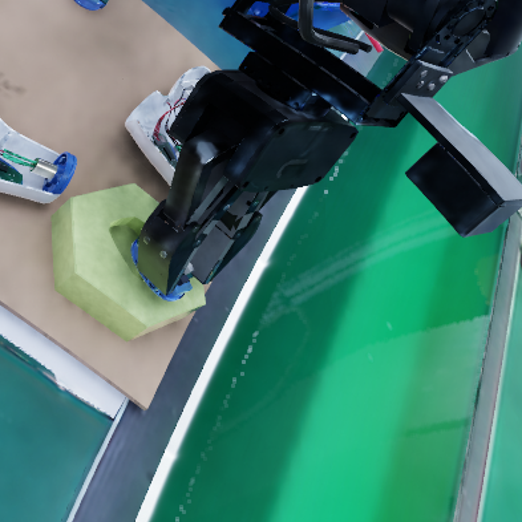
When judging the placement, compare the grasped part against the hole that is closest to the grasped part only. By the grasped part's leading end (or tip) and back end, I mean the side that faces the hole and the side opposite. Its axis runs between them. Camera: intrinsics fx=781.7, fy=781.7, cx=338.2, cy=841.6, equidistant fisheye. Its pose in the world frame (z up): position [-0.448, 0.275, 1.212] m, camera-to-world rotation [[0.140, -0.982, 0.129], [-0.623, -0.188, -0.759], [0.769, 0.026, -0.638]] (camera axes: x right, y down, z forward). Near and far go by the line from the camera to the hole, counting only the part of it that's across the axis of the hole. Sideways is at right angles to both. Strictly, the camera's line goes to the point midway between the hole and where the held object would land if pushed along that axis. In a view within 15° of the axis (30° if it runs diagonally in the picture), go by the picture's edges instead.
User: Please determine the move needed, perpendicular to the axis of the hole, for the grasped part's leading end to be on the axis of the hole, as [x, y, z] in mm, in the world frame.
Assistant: [12.8, 13.0, 0.0]

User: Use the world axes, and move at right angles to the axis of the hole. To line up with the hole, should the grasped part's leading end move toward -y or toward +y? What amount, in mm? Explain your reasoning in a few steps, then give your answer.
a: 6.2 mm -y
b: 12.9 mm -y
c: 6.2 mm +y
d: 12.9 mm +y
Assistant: Move to the right ≈ -16.7 mm, along [-0.36, -0.93, 0.00]
Move further from the camera ≈ 7.3 mm, along [0.93, -0.36, 0.00]
y: -16.7 × -0.93 + 7.3 × -0.36 = 12.9 mm
Answer: d

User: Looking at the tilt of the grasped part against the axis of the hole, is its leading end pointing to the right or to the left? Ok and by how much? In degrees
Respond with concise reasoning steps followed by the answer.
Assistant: Leading end at (156, 271)
10 mm back along its center line: (166, 263)
If it were straight, that would be at (167, 263)
The difference has a component of 0.2 px to the left
At about 1.57 px/mm, that's 0.2 / 1.57 = 0.1 mm
Its back end leans asin(0.1 / 10) = 1° that way, so its leading end points to the right
Answer: 1° right

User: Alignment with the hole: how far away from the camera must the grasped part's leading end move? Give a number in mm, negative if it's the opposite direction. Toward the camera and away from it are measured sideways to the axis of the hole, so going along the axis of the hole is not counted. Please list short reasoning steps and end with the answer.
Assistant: Leading end at (156, 271), hole at (141, 250)
Gap along the axis ≈ 4.8 mm
Pushed straight in, it lands at (151, 274)
Its miss has a component of 7.7 px nearer to the camera
Scale that way ≈ 1.06 px/mm
Offset = 7.7 / 1.06 = 7.3 mm
Answer: 7.3

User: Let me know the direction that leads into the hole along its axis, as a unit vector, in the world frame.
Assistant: [0.00, 0.00, -1.00]
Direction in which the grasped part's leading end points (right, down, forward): [-0.76, -0.03, 0.65]
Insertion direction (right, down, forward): [-0.77, -0.03, 0.64]
